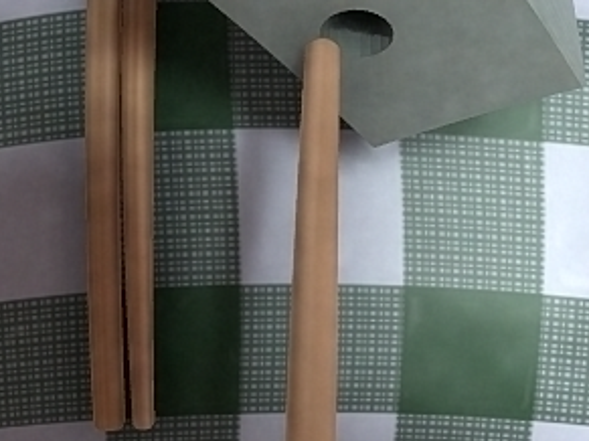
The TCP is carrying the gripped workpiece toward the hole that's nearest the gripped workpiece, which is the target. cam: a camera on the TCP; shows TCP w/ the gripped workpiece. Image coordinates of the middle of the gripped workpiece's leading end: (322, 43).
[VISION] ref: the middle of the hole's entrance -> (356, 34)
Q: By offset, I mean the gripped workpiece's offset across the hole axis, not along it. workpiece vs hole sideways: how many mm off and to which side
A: 4.3 mm, left
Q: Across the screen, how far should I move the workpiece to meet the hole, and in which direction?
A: 4.3 mm to the right
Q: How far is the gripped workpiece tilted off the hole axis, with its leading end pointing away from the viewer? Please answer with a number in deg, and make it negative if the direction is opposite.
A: -9
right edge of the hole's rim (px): (393, 35)
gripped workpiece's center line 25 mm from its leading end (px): (317, 202)
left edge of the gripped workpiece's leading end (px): (305, 43)
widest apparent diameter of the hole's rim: 74 px
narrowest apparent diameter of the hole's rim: 47 px
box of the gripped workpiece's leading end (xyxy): [305, 34, 339, 52]
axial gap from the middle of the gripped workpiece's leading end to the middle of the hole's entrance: 2.3 mm
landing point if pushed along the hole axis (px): (323, 32)
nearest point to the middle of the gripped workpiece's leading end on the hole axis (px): (356, 45)
